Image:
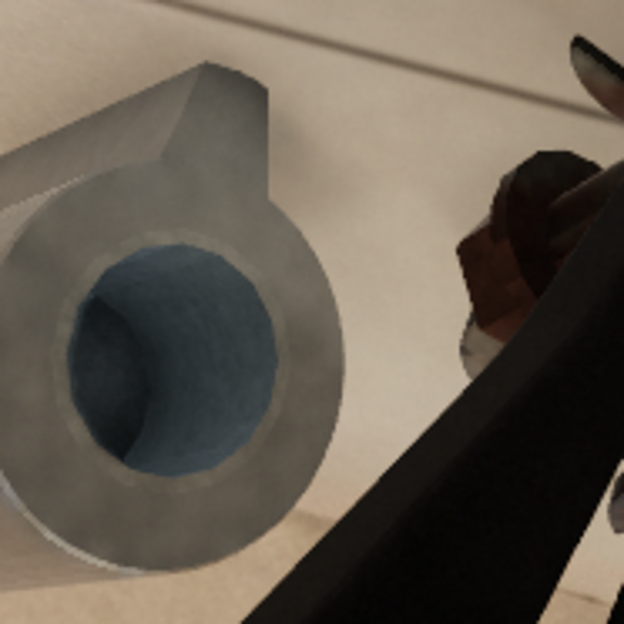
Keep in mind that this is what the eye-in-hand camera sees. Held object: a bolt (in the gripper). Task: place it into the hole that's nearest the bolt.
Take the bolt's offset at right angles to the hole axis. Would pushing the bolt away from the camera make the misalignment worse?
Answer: Yes
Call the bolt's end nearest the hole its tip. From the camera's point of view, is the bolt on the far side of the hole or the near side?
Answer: The far side
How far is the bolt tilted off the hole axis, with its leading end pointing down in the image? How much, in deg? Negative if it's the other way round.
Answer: 12
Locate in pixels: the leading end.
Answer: (519, 286)
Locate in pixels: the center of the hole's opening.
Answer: (177, 357)
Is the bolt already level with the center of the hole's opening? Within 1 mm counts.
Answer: no
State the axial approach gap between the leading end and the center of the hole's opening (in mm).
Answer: 37.1
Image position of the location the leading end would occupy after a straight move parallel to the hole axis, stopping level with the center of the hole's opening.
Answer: (282, 346)
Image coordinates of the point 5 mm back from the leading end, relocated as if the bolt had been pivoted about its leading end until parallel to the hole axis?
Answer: (557, 277)
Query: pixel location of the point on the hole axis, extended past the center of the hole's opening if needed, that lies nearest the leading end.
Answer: (414, 295)
